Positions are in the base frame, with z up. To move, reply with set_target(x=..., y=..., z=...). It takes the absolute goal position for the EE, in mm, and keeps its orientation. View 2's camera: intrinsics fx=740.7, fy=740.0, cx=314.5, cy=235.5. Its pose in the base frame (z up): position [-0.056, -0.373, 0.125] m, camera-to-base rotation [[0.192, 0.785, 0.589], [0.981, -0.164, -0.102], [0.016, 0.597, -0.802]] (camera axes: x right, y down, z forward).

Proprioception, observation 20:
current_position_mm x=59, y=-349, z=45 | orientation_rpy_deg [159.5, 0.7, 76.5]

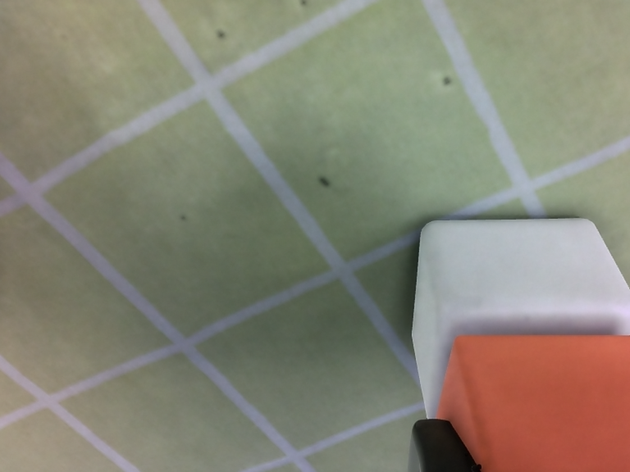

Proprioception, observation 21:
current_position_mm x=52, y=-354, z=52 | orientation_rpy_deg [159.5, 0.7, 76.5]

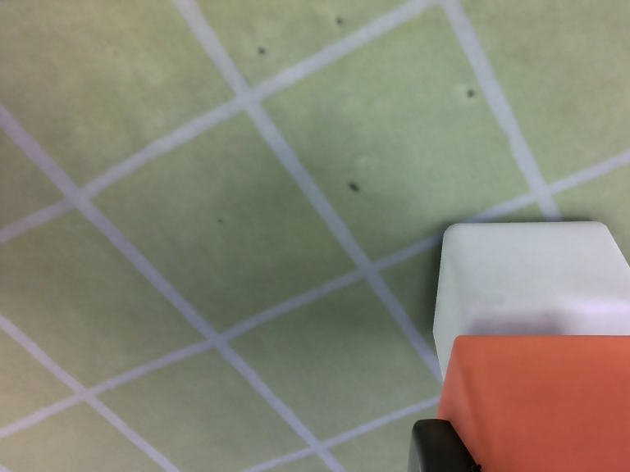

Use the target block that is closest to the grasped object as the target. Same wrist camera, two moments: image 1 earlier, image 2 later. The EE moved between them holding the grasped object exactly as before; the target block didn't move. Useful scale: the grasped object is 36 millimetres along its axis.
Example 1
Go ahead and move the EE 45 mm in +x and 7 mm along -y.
set_target(x=97, y=-361, z=52)
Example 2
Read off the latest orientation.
[159.5, 0.7, 76.5]
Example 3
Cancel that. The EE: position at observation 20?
x=59, y=-349, z=45
